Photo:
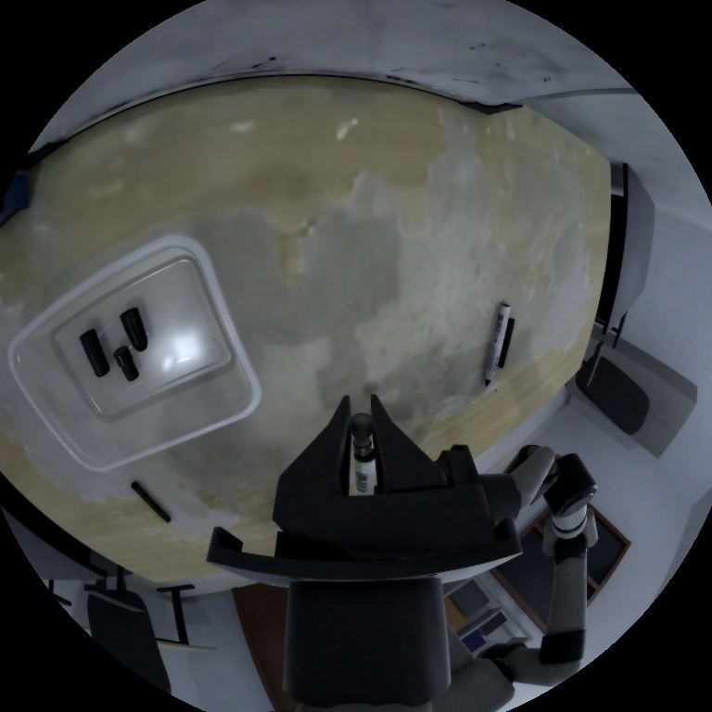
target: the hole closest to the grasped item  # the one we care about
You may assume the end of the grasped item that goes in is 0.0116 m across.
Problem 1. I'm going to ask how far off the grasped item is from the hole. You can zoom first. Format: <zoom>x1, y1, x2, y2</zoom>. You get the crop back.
<zoom>320, 390, 420, 490</zoom>
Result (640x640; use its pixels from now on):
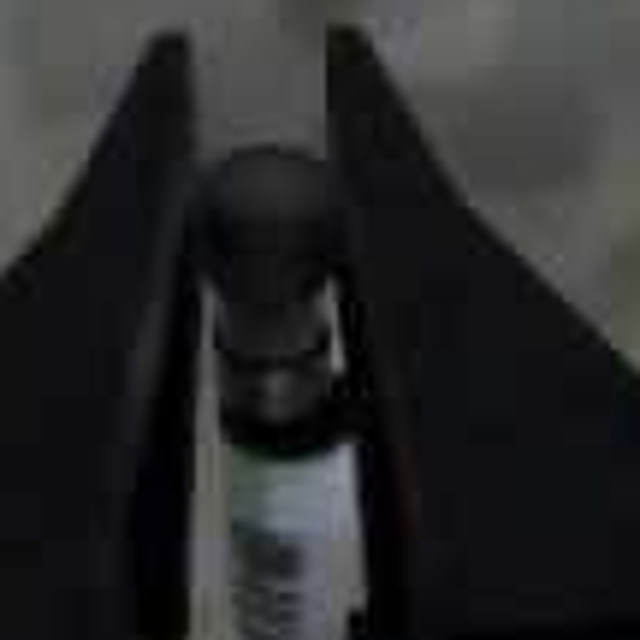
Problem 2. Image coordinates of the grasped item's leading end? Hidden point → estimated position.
(272, 380)
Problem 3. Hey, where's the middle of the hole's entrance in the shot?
(288, 407)
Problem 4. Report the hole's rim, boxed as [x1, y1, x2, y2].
[228, 362, 347, 453]
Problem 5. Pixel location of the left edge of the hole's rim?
(227, 407)
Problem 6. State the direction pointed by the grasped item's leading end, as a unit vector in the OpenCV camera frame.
[0.03, 0.93, 0.36]
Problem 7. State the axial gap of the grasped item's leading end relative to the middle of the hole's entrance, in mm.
4.7 mm
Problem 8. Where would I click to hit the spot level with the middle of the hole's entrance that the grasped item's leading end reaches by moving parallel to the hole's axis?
(272, 410)
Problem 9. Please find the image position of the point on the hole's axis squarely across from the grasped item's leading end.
(288, 377)
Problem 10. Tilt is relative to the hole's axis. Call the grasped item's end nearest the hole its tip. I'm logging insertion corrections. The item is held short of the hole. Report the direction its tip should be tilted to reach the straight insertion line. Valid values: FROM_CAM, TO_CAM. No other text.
FROM_CAM
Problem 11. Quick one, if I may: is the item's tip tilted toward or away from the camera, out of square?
Toward
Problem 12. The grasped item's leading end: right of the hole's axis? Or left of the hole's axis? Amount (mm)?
left, 1.5 mm
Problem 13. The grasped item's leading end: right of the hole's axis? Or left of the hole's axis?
left
